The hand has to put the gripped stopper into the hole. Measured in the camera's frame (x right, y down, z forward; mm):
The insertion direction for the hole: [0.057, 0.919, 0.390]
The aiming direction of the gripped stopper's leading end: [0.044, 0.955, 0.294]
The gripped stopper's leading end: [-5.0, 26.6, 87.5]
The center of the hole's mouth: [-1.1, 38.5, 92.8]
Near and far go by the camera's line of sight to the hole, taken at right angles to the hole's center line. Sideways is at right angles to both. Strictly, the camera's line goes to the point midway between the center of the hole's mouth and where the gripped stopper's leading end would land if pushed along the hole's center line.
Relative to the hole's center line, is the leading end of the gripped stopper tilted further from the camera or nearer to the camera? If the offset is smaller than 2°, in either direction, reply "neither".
Nearer

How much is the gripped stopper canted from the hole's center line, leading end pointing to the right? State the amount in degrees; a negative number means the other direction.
-1

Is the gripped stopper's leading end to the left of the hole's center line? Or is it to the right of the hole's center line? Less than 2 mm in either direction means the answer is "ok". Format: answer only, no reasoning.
Left
